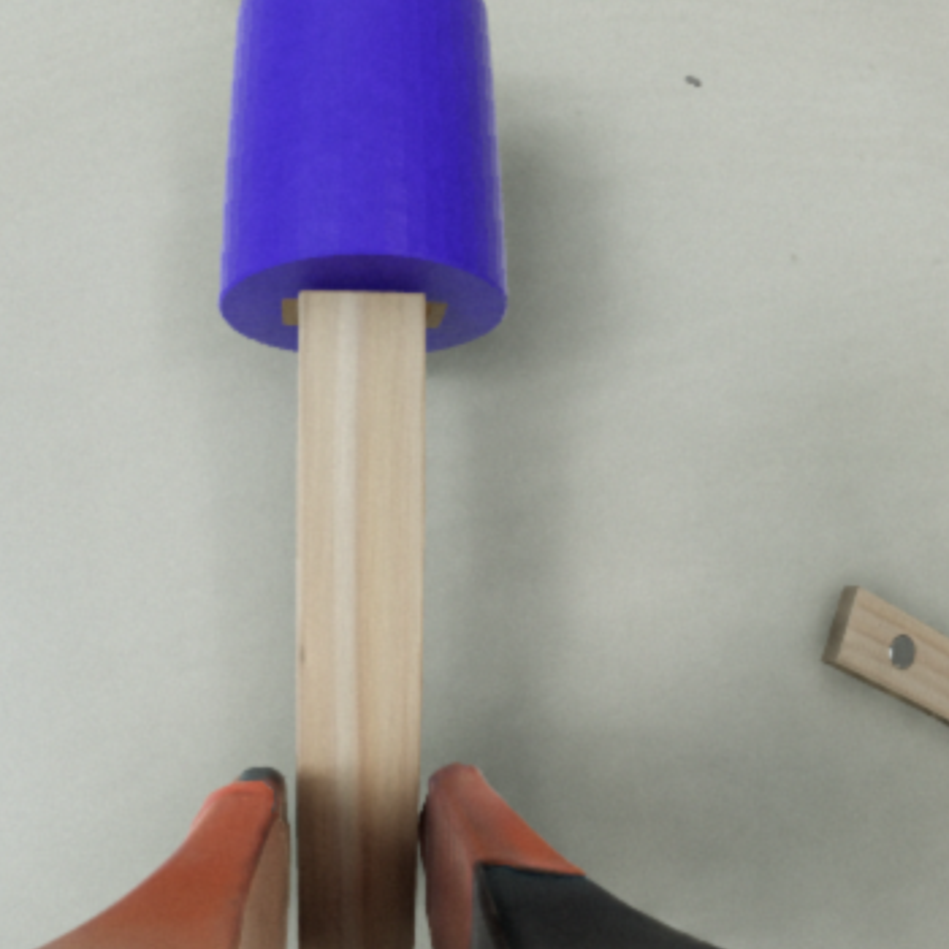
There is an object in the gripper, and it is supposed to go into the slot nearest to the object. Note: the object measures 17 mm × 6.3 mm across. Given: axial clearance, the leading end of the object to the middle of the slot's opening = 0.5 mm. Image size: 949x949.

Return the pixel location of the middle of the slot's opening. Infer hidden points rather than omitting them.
(363, 313)
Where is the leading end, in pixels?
(362, 296)
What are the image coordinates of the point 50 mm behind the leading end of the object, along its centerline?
(359, 656)
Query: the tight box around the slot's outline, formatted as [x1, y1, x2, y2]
[296, 301, 433, 325]
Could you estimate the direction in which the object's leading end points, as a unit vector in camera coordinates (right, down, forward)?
[0.01, -0.99, -0.12]
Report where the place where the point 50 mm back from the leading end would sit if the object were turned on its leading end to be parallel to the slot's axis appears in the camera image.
(361, 659)
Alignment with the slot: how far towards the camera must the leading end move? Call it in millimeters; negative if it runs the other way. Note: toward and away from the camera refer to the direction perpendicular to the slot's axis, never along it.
-8.0
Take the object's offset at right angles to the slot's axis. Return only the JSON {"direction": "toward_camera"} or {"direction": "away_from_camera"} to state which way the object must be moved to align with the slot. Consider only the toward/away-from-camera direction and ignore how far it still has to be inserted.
{"direction": "away_from_camera"}
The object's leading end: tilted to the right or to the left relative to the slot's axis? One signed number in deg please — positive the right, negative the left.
0.5
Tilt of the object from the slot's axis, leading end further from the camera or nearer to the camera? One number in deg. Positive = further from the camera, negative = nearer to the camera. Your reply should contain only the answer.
-5.6
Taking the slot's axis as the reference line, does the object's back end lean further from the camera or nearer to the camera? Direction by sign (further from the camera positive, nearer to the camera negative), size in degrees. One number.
5.6
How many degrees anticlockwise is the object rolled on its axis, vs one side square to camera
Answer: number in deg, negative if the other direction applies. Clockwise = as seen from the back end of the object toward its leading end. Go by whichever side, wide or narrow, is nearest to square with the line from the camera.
-0.3
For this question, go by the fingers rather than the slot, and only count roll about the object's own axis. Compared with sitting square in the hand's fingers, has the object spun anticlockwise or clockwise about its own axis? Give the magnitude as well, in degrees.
anticlockwise, 1.6°
